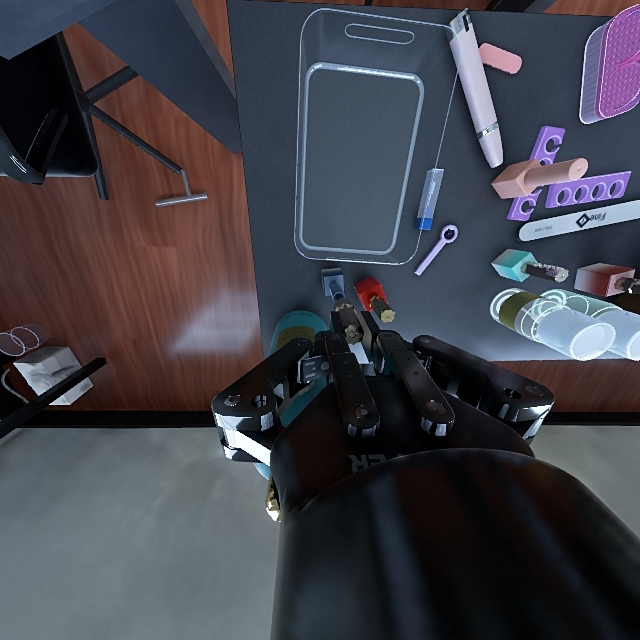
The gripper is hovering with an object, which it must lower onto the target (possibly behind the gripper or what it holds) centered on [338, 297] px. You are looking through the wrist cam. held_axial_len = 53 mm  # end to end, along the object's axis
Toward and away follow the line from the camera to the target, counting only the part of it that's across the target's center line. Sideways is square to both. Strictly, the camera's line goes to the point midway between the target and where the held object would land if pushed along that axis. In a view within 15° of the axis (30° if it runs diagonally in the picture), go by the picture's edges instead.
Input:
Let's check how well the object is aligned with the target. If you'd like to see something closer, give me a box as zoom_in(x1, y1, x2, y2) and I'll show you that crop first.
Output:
zoom_in(290, 240, 390, 340)
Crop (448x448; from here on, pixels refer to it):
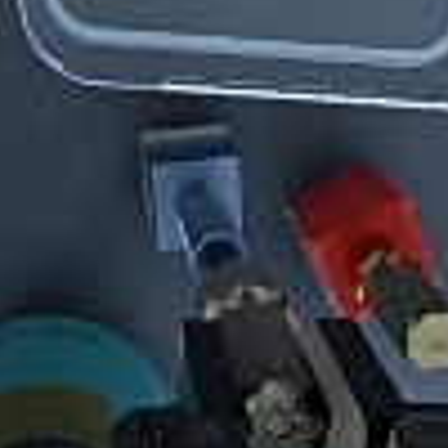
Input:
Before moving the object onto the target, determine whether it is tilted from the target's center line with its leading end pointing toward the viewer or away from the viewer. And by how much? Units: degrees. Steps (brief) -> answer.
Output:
If it were straight, the object would be seen about 22° from end-on
It's seen about 23° from end-on
Its rear end leans 23 - 22 = 1° away from the viewer, so its leading end points toward the viewer
Answer: Toward, 1 degree
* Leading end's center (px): [235, 298]
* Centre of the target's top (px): [219, 259]
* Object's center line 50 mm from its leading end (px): [279, 417]
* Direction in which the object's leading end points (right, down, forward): [-0.05, -0.42, 0.90]
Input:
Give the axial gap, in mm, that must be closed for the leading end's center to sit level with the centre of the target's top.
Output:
Hard to tell at this size: probably 26 to 52 mm. A closer look would help.
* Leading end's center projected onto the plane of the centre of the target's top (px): [215, 245]
